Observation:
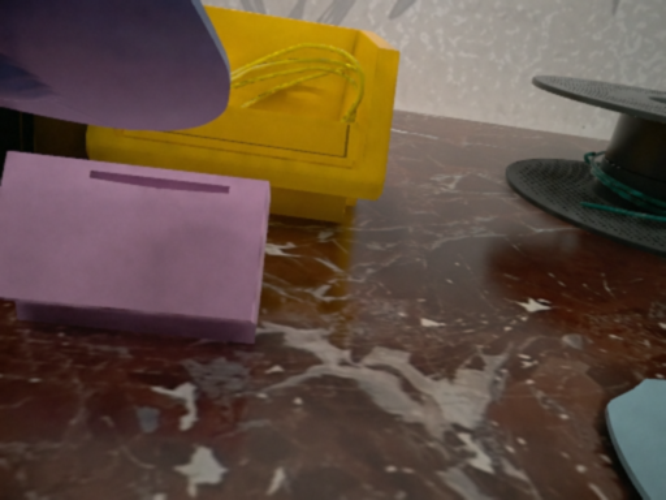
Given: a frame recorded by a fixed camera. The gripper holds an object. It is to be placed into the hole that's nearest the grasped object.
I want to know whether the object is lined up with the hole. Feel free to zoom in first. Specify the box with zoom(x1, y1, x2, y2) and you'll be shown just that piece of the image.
zoom(20, 0, 300, 280)
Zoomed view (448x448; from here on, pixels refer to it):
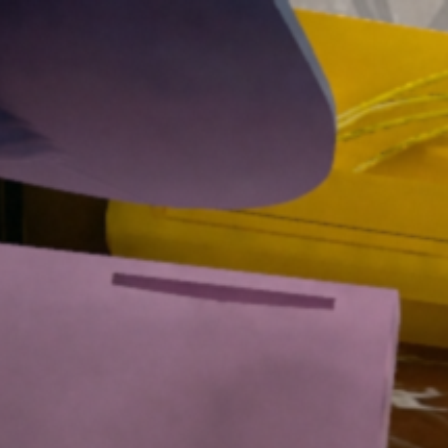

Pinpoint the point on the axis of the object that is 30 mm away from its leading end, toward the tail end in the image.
(47,151)

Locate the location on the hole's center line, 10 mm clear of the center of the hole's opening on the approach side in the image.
(209,276)

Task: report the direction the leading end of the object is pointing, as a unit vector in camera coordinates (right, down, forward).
[-0.06, -0.07, 1.00]

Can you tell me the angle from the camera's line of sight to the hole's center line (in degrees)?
19.0°

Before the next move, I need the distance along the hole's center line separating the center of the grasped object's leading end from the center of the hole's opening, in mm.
30 mm

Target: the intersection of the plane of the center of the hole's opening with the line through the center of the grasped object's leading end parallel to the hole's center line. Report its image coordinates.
(209,267)

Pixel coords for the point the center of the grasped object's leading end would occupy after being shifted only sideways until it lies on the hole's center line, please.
(173,234)

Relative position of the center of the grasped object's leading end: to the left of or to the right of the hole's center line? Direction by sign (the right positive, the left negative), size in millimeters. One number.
-3

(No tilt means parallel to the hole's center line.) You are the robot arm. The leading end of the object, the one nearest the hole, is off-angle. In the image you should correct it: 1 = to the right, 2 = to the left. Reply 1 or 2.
2

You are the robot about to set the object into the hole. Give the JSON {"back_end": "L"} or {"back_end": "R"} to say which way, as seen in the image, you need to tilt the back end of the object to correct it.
{"back_end": "R"}

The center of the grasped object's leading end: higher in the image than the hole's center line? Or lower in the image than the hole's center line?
higher

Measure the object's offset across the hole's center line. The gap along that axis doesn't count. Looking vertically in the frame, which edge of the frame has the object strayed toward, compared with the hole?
The top edge

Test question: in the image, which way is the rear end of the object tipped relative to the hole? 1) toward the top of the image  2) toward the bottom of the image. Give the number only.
2

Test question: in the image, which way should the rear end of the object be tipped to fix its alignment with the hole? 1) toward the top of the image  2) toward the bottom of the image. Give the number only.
1
